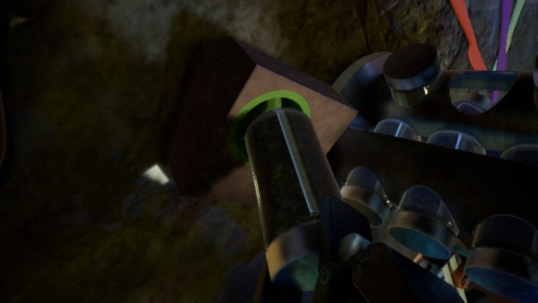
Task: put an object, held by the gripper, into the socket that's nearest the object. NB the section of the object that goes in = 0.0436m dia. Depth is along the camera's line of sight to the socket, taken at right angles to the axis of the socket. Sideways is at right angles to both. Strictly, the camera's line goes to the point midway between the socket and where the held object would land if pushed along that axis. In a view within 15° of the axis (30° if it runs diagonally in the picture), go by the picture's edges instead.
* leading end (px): [278, 132]
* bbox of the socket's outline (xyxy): [235, 97, 303, 160]
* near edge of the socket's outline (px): [253, 107]
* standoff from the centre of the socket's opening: 7 mm
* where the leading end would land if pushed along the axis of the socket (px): [273, 126]
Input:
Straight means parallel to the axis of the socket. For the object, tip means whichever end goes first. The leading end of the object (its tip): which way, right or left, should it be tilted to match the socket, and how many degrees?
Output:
Left, 14.7°
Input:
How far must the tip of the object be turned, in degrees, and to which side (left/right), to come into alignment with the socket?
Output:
14.7 degrees, left
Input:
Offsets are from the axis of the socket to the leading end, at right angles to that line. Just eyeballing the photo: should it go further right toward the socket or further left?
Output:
It should go further left.
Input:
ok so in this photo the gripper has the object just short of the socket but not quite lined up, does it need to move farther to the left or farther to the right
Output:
farther to the left
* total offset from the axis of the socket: 4 mm
